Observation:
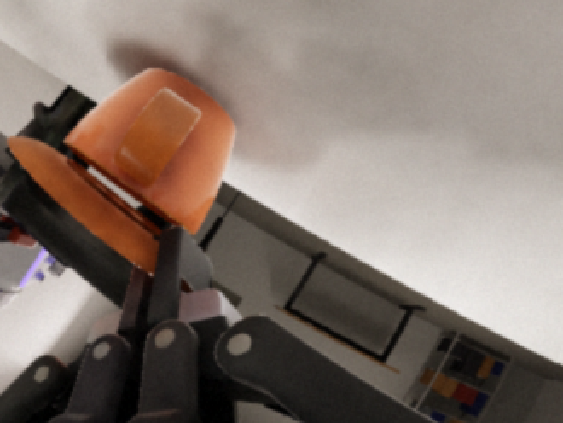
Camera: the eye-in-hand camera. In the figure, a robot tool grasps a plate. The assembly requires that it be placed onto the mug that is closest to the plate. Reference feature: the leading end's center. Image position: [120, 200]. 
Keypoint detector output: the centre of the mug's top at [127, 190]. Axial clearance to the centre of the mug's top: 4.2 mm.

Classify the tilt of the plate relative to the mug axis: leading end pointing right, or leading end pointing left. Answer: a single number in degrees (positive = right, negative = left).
3
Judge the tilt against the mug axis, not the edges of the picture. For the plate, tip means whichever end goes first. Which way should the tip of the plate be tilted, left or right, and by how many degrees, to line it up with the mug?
Left, 3 degrees
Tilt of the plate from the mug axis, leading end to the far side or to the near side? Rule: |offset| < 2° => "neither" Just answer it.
near side
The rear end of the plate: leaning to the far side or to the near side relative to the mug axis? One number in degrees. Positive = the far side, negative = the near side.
3
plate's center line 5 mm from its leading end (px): [112, 209]
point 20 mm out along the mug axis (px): [95, 234]
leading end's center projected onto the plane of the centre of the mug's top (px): [126, 191]
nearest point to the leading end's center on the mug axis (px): [120, 199]
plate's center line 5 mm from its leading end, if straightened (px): [113, 210]
